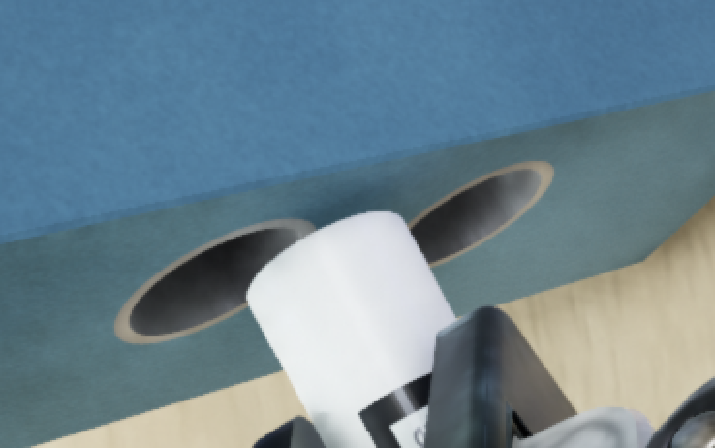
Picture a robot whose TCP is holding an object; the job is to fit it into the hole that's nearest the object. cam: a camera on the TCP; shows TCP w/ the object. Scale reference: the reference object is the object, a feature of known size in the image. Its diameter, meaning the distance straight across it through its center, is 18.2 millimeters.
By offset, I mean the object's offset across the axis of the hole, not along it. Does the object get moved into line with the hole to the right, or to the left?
left
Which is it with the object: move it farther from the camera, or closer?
Move it closer to the camera, 2.6 mm.
